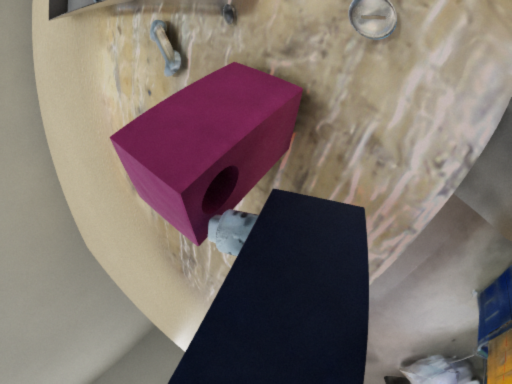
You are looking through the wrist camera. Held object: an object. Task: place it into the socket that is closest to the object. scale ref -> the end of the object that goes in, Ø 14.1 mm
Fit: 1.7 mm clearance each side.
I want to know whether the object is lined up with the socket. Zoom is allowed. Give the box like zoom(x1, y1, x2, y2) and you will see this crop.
zoom(110, 120, 300, 310)
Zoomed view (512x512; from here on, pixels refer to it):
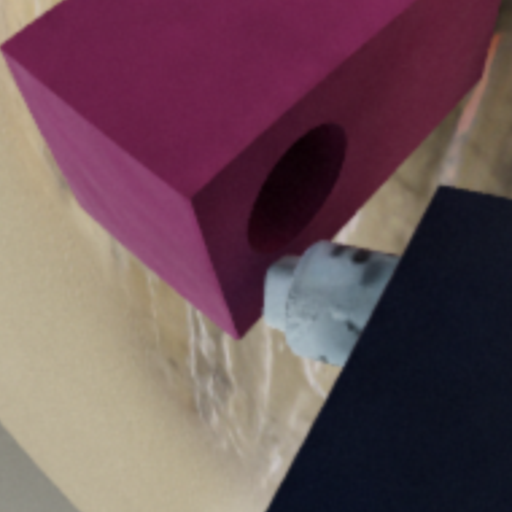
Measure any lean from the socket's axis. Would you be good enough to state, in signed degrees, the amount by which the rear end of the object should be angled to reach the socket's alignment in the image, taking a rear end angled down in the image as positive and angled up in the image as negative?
+21°
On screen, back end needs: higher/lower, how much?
Lower, 21°
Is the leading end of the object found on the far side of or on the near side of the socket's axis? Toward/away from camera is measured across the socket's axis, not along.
Far side
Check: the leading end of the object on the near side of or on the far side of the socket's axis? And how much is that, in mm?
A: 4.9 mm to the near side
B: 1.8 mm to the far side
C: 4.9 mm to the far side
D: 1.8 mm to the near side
C
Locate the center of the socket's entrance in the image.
(299, 190)
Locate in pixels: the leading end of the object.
(274, 288)
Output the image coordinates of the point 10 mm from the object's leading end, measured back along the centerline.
(353, 307)
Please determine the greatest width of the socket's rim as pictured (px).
153
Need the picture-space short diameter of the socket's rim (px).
62
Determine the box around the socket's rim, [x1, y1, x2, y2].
[247, 122, 346, 254]
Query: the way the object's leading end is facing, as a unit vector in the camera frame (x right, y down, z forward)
[-0.96, -0.18, 0.23]
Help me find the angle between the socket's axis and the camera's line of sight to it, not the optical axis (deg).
66
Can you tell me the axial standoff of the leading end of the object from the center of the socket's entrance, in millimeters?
2.6
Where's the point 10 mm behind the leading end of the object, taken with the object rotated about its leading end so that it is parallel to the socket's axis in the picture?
(340, 337)
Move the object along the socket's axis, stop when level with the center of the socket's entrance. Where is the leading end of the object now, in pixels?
(258, 276)
